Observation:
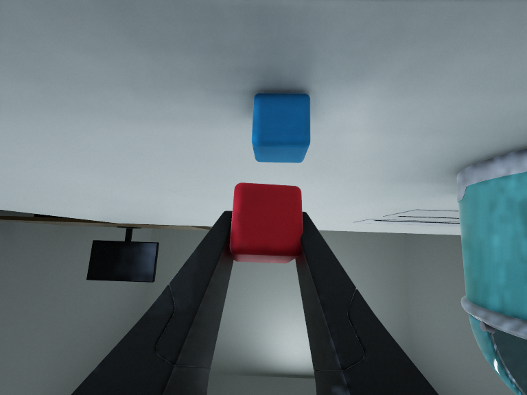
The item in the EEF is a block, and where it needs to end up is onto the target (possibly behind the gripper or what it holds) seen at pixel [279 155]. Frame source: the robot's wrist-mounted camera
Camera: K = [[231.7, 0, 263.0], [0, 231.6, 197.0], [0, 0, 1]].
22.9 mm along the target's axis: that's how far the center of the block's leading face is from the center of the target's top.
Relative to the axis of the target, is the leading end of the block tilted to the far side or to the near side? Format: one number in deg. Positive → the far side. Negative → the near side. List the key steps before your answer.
If it were straight, the block would be seen about 79° from end-on
It's seen about 67° from end-on
Its tail end leans 79 - 67 = 12° to the near side, so its leading end points to the far side
=> +12

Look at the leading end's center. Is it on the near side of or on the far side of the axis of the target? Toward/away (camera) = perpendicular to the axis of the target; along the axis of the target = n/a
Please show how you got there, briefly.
Leading end at (265, 195), target at (279, 155)
Gap along the axis ≈ 22.9 mm
Pushed straight on, it lands at (267, 143)
Its miss has a component of 11.4 px to the near side
Scale that way ≈ 0.83 px/mm
Offset = 11.4 / 0.83 = 13.7 mm
=> Near side

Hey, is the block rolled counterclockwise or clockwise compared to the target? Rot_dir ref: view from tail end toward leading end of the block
Clockwise

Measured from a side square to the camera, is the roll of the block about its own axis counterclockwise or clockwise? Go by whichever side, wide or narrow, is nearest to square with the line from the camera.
Clockwise

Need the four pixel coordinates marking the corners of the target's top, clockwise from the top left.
(252, 144), (309, 145), (302, 164), (255, 163)

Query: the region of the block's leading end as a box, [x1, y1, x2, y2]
[235, 179, 301, 207]

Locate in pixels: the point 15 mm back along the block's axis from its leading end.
(264, 230)

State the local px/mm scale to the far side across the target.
0.7

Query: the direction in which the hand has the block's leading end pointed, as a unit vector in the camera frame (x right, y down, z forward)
[0.03, -0.93, 0.38]

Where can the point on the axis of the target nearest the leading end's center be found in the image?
(278, 201)

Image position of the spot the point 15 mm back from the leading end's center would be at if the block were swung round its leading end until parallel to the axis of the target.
(264, 231)
